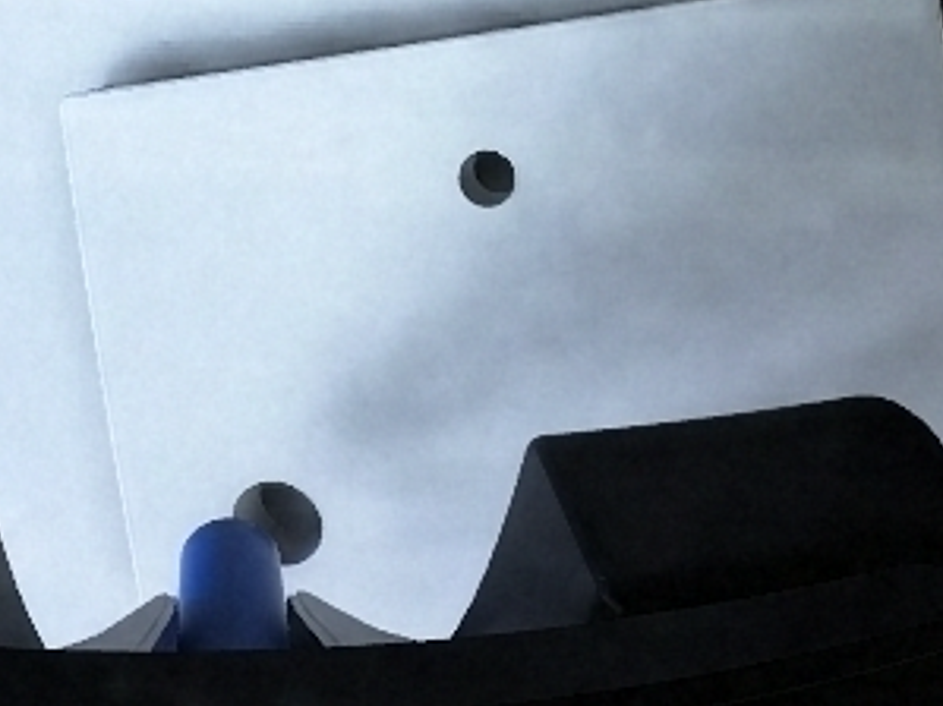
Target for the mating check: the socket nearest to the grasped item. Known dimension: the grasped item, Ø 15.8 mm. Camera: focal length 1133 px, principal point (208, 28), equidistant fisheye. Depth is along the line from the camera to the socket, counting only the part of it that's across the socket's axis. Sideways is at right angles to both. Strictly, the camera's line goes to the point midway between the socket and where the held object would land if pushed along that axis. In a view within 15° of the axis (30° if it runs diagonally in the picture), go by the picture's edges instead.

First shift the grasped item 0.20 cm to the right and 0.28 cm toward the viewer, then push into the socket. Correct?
Not yet. That move goes the wrong way. Tilt the grasped item's back end 17° to the left and 16° away from the viewer, pivoting on its leading end. Move the grasped item 0.20 cm to the right and 0.28 cm away from the viewer. Then push it straight in.
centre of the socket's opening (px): (277, 524)
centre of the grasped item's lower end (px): (229, 560)
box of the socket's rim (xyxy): [233, 481, 322, 565]
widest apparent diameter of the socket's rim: 93 px
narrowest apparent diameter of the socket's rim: 79 px
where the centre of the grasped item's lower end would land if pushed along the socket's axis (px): (277, 507)
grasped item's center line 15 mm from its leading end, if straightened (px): (191, 602)
